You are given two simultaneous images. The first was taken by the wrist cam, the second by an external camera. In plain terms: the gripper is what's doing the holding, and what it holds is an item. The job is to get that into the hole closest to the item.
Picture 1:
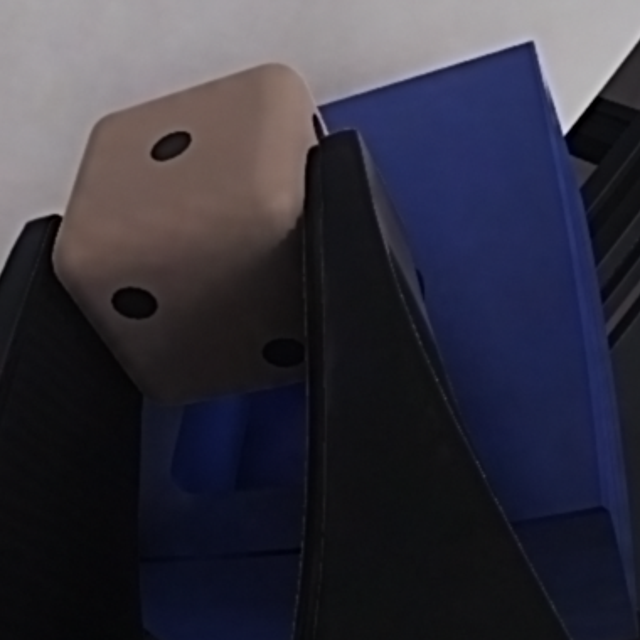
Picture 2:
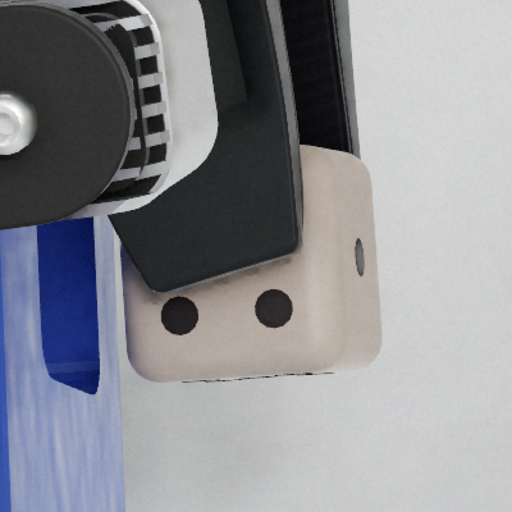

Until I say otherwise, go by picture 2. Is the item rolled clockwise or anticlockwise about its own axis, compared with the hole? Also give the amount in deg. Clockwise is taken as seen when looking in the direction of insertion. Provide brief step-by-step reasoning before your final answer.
Across its leading end, its midline runs from (135, 172) to (149, 375)
Matched to the hole, that would run from (138, 173) to (147, 375)
So it's rolled about 5° anticlockwise
So: 5° anticlockwise
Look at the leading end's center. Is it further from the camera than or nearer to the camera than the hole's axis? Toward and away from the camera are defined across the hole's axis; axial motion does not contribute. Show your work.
Picture 2: leading end at (142, 274), hole at (67, 257)
Picture 1: leading end at (265, 316), hole at (300, 375)
Let g be the gap along the axis, d the offset away from picture 2's camera, and s the offset downward in picture 2
s ≈ 3.0 mm
In picture 2 it looks 10.0 mm out along the axis: 0.98 g + 0.22 d = 10.0
In picture 1 it looks 0.4 mm across the axis (right is positive): -0.91 d + 0.41 s = 0.4
Solving: g = 10.0 mm, d = 0.9 mm
So: further
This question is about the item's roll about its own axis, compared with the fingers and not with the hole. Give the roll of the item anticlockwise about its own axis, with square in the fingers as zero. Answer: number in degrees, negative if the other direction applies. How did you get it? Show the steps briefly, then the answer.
Across its leading end, its midline runs from (135, 172) to (149, 375)
Square in the fingers, that would run from (136, 173) to (148, 375)
So it's rolled about 2° anticlockwise
So: 2
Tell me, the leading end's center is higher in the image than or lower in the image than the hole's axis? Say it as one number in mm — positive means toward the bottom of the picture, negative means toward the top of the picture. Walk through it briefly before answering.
Leading end at (142, 274), hole at (67, 257)
Gap along the axis ≈ 10.0 mm
Pushed straight in, it lands at (70, 279)
Its miss has a component of 22.1 px toward the bottom of the picture
Scale that way ≈ 7.38 px/mm
Offset = 22.1 / 7.38 = 3.0 mm
So: 3.0
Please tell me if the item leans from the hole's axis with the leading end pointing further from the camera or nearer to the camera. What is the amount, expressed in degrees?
3° further
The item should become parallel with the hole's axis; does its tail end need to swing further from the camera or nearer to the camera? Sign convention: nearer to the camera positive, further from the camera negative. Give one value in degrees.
-3
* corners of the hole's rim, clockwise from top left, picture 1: (209, 304), (424, 255), (420, 467), (162, 497)
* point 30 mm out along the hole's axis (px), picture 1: (202, 225)
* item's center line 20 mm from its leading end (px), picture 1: (205, 209)
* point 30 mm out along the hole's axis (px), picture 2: (285, 241)
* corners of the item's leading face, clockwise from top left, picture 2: (108, 169), (162, 176), (175, 375), (122, 376)
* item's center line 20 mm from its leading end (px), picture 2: (286, 263)
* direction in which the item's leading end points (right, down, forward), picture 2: [-0.97, 0.08, 0.24]
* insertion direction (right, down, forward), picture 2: [-0.98, 0.08, 0.18]
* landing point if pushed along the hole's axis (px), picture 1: (293, 360)
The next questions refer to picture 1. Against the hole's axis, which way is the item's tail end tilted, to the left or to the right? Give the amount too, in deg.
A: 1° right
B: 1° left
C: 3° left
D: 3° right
D
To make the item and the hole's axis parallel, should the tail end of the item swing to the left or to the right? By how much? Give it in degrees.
3° left
